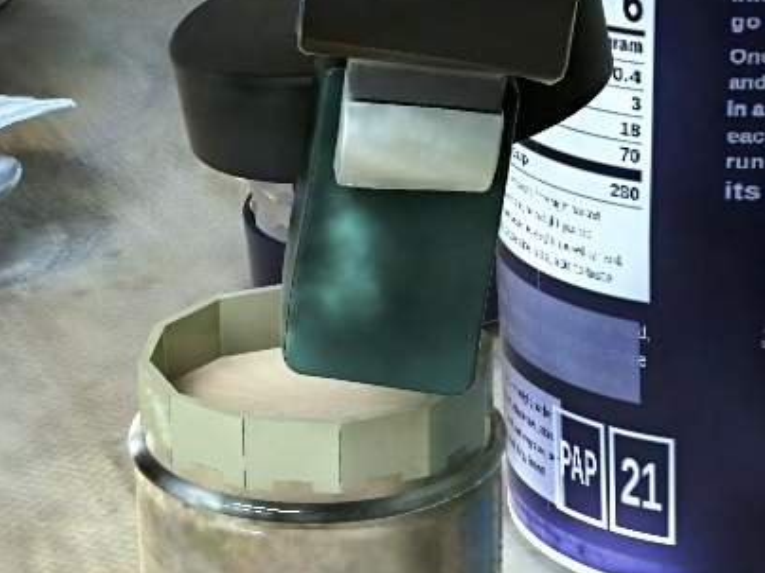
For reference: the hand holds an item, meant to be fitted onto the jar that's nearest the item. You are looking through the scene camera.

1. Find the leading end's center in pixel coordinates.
(401, 103)
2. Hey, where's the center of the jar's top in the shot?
(315, 349)
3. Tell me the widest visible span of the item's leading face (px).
431
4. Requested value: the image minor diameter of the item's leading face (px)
144
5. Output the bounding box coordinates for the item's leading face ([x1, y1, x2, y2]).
[192, 25, 615, 190]
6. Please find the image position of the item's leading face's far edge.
(398, 34)
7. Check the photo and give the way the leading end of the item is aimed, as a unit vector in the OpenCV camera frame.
[0.19, 0.91, 0.37]
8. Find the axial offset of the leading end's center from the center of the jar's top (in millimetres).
37.5
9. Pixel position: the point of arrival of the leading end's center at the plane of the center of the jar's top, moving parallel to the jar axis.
(404, 397)
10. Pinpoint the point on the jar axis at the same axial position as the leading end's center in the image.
(310, 64)
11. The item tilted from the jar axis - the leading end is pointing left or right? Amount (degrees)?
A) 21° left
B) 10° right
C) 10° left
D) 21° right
B
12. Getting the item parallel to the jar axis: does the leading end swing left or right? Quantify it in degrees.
10° left
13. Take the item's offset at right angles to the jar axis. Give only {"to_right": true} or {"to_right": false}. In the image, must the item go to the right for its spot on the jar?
{"to_right": false}
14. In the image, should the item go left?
Yes
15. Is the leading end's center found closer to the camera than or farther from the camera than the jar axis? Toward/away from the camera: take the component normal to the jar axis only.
Closer
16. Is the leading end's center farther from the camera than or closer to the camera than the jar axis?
Closer
